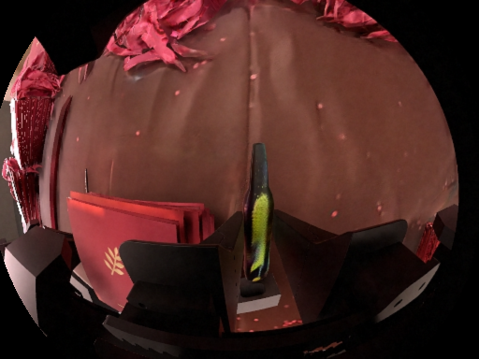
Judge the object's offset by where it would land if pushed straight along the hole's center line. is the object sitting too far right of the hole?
yes
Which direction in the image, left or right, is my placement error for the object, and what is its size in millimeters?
Right, 2 mm
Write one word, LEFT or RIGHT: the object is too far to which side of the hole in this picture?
RIGHT
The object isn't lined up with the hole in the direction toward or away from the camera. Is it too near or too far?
Too far
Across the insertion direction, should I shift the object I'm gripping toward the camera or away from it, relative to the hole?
I should shift it toward the camera.
